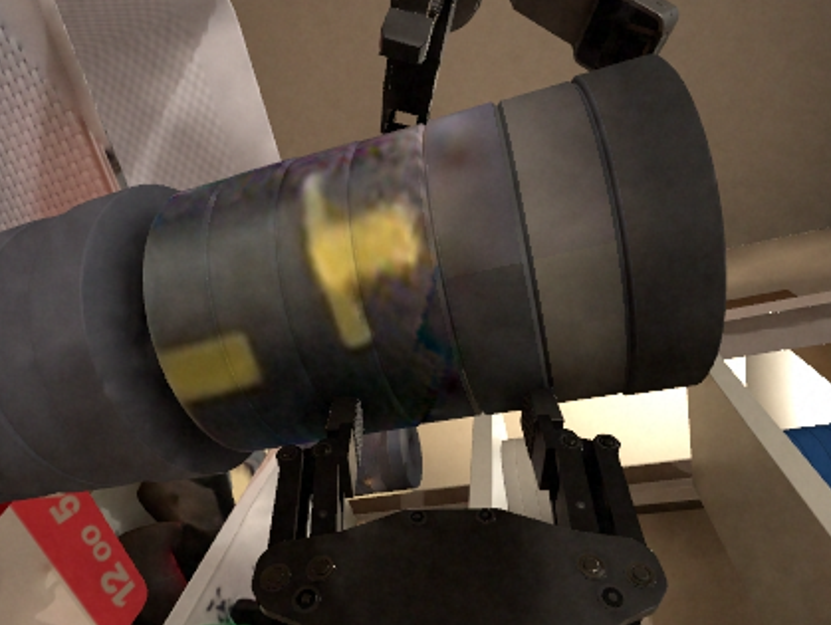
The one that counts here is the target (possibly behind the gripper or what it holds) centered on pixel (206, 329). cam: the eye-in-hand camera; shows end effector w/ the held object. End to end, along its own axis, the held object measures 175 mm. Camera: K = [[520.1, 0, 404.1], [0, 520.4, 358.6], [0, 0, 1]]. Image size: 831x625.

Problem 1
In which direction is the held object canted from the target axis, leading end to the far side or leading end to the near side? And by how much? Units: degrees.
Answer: 1 deg to the near side

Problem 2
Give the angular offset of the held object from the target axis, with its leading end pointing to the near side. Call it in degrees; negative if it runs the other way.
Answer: +1

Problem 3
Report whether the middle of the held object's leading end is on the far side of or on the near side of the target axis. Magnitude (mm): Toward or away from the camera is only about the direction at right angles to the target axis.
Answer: 1 mm to the far side
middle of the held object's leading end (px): x=236, y=322
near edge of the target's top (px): x=93, y=355
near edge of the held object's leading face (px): x=148, y=341
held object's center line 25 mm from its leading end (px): x=287, y=310
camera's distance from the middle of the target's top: 24.8 cm
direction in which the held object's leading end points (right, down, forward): [-0.96, 0.18, 0.23]
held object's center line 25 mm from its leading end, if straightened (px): x=286, y=310
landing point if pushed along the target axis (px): x=206, y=328
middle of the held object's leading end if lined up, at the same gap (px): x=235, y=323
